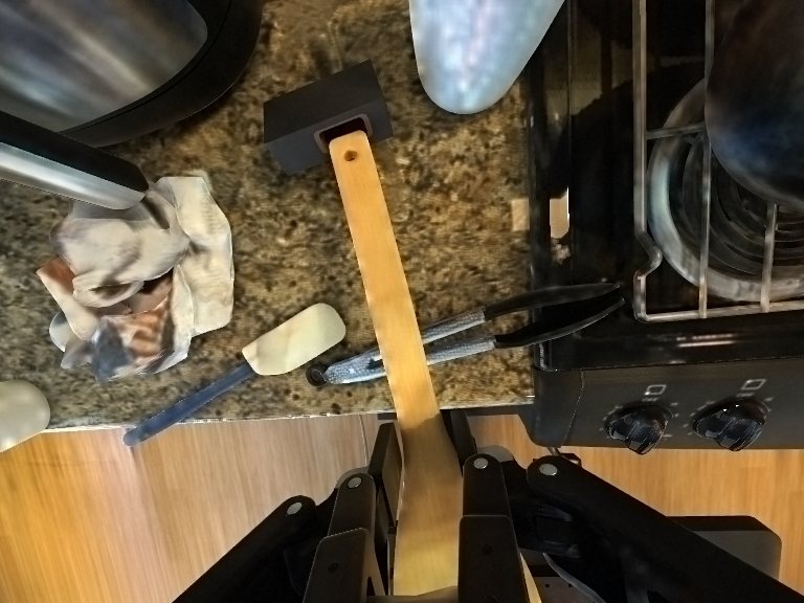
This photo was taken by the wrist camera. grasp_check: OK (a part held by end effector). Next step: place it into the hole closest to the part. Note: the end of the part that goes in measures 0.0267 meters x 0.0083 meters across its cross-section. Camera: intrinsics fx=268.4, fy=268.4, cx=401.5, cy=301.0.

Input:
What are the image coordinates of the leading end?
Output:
(347, 138)
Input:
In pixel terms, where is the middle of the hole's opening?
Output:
(343, 134)
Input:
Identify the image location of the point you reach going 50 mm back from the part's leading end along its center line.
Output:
(363, 198)
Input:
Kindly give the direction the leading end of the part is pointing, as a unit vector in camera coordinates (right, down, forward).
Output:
[-0.25, -0.93, 0.27]
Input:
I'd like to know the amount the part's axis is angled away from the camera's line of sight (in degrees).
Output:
42 deg
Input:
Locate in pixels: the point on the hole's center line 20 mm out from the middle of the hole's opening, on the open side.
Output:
(348, 153)
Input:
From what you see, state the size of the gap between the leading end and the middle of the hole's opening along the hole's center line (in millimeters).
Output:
4.2 mm
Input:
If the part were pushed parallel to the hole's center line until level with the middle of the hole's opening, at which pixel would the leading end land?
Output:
(346, 134)
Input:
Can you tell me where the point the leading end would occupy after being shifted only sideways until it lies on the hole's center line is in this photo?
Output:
(344, 138)
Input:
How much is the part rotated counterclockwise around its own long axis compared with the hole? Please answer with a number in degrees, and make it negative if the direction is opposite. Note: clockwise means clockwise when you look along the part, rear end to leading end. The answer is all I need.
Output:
-1
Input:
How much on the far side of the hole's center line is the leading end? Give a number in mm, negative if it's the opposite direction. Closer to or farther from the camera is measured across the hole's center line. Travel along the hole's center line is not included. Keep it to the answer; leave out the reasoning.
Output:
0.3
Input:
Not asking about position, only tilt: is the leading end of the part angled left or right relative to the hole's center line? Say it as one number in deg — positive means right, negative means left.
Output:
-1
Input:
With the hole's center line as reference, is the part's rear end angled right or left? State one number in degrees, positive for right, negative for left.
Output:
1
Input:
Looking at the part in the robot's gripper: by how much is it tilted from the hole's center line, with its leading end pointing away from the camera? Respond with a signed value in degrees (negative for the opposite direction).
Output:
-9
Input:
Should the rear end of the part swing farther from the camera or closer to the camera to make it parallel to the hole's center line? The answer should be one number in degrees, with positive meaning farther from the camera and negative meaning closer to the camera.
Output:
-9
